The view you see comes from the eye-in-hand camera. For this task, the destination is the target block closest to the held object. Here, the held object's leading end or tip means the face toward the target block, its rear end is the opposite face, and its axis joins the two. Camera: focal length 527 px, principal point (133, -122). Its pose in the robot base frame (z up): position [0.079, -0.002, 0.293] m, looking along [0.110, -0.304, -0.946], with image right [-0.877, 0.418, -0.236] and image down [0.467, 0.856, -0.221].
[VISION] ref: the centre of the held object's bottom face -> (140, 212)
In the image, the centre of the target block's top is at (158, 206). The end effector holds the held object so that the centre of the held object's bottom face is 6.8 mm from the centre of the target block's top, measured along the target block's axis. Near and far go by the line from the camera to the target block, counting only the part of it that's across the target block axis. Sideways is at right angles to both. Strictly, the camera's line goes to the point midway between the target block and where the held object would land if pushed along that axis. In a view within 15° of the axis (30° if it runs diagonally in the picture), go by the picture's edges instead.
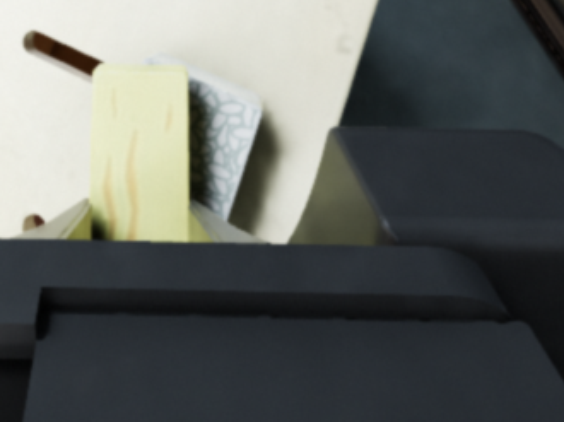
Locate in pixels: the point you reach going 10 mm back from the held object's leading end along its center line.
(138, 229)
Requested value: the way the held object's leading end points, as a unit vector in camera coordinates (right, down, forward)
[0.06, 0.20, 0.98]
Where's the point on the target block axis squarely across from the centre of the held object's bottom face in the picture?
(153, 215)
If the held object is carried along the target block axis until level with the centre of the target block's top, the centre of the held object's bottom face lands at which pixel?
(146, 203)
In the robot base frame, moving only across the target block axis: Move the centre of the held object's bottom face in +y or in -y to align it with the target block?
+y
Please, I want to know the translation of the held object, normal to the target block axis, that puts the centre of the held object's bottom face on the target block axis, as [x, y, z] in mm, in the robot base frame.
[-3.0, 1.9, 0.0]
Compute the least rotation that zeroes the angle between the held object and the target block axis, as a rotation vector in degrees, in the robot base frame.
[6, 8, 0]
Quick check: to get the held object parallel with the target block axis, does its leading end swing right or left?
right
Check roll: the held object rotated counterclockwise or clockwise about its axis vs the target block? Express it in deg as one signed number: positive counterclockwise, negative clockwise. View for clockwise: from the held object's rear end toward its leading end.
20
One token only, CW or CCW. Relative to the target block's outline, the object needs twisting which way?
CW
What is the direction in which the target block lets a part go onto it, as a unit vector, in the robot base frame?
[0.00, 0.00, -1.00]
